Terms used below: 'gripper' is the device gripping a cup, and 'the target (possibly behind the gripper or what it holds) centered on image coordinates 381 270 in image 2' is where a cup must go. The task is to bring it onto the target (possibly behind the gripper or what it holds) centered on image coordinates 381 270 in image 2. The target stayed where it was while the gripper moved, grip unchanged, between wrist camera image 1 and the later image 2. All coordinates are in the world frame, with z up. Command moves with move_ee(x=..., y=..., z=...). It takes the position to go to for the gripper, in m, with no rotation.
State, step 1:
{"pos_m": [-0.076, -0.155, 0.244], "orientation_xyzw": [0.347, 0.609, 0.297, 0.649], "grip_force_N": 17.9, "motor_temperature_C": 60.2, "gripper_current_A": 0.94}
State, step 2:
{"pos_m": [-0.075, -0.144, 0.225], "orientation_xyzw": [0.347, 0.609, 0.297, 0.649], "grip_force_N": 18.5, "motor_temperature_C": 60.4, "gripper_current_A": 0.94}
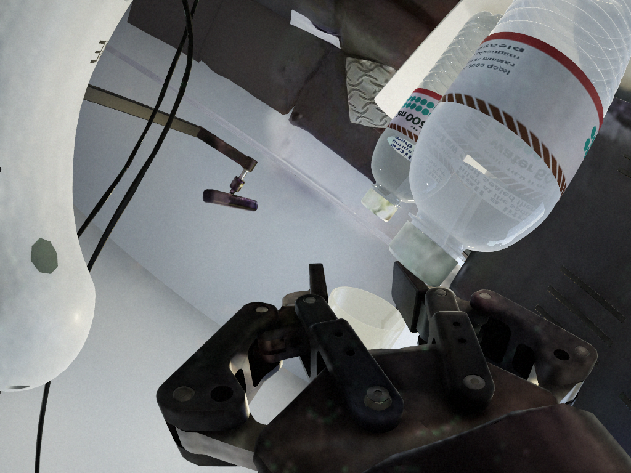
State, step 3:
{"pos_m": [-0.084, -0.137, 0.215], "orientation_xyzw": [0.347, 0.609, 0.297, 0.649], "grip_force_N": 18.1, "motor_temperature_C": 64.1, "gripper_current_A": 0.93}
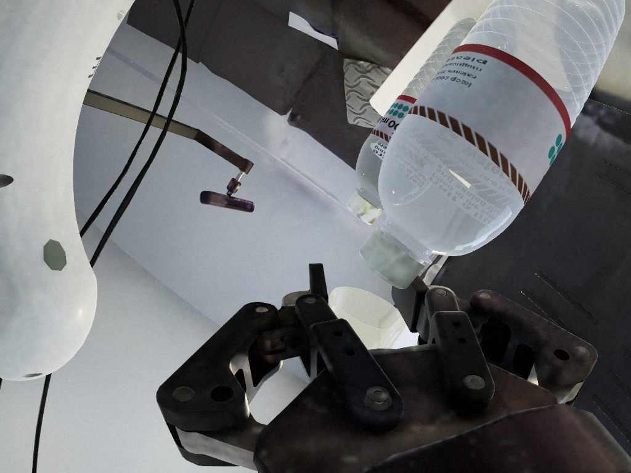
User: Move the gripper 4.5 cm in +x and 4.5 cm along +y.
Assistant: move_ee(x=-0.039, y=-0.092, z=0.215)
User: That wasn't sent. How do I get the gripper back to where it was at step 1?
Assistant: move_ee(x=-0.076, y=-0.155, z=0.244)
